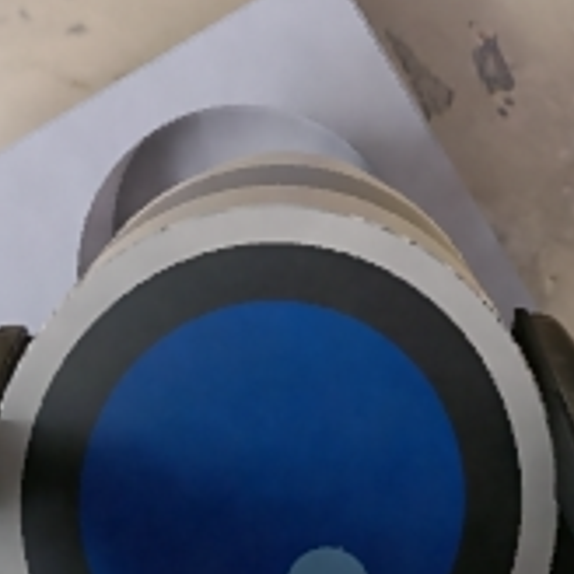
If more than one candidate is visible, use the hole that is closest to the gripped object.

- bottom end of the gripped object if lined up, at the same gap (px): [225, 334]
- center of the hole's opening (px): [241, 268]
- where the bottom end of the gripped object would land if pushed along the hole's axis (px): [288, 254]
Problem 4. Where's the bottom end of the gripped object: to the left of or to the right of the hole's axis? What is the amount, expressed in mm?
right, 8.2 mm
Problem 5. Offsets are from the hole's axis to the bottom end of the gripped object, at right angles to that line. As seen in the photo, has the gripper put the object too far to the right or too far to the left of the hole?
It has put it too far to the right.
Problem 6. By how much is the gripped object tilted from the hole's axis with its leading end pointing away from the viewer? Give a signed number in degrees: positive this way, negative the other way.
+2.0
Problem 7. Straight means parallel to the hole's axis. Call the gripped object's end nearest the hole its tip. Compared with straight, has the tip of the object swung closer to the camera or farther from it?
farther
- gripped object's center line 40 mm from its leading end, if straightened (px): [272, 476]
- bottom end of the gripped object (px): [284, 317]
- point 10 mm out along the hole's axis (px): [236, 288]
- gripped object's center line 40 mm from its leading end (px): [275, 462]
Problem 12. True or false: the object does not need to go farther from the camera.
False
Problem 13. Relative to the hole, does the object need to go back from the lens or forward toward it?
Back from the lens, 3.8 mm.
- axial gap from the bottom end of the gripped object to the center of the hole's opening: 28.6 mm
